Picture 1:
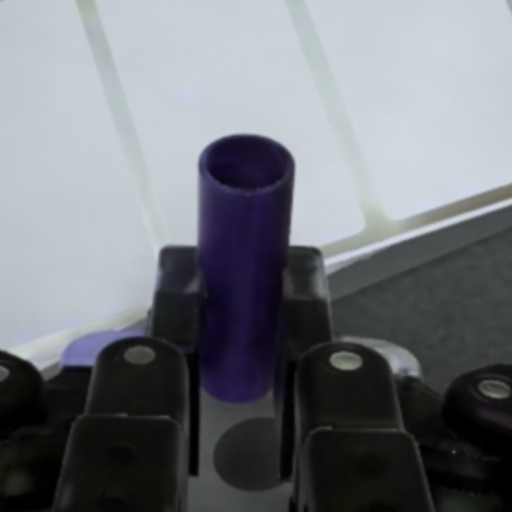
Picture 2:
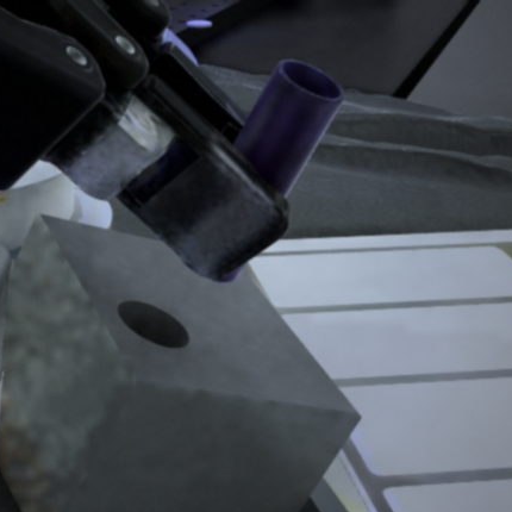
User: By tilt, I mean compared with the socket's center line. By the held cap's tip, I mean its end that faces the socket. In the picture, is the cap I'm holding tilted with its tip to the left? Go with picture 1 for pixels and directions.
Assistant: Yes
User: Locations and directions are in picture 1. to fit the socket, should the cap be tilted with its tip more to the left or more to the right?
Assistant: right
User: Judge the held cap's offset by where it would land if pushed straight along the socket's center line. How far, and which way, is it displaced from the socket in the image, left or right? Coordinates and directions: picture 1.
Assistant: 1 mm left
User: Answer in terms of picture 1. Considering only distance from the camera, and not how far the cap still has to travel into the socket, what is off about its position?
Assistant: It is too far from the camera
